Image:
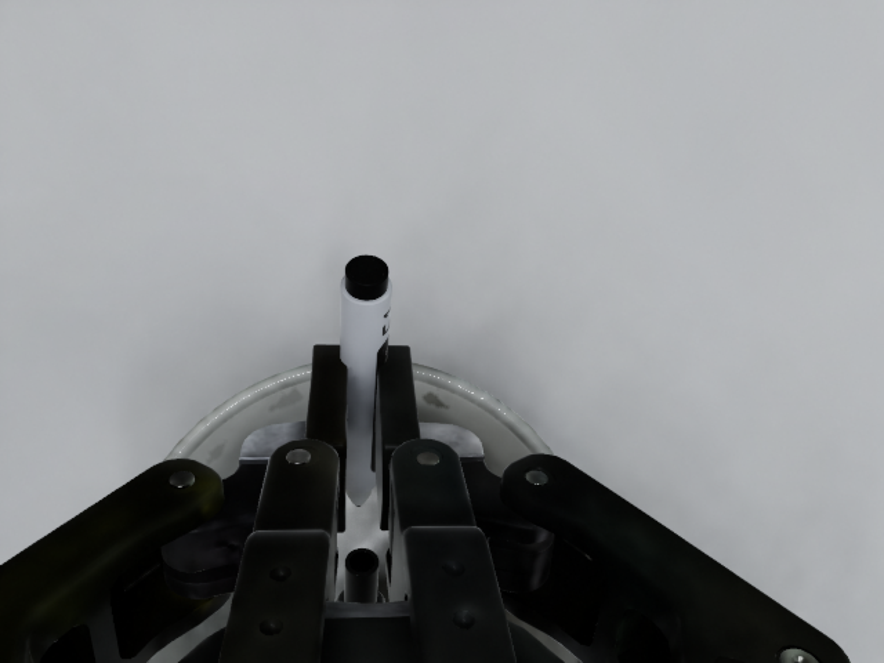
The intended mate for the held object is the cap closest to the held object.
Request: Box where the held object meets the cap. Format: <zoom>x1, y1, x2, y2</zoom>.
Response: <zoom>280, 400, 540, 660</zoom>
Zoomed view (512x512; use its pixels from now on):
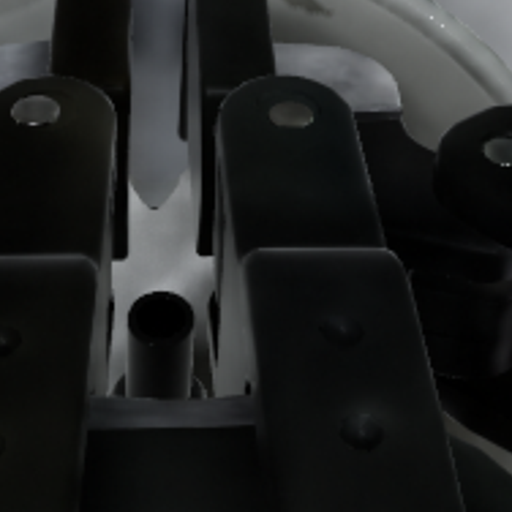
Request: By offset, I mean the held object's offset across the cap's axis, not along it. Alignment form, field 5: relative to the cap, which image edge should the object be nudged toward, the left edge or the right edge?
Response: Right edge
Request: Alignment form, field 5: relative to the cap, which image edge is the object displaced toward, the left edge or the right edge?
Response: Left edge
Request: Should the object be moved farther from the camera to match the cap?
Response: Yes
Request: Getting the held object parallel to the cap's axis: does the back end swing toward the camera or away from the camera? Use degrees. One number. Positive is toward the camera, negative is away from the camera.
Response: -12
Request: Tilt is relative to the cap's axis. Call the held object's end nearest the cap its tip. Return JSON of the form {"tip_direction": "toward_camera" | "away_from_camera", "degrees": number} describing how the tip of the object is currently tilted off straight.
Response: {"tip_direction": "away_from_camera", "degrees": 12}
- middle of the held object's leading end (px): [153, 208]
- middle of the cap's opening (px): [161, 317]
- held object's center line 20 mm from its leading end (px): [156, 132]
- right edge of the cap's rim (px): [185, 317]
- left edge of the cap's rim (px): [135, 317]
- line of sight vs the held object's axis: 28 deg
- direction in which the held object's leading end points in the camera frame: [-0.09, 0.64, 0.76]
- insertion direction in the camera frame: [-0.08, 0.79, 0.61]
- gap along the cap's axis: 30.7 mm
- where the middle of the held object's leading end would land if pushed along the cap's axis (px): [149, 346]
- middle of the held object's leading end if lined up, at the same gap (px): [166, 180]
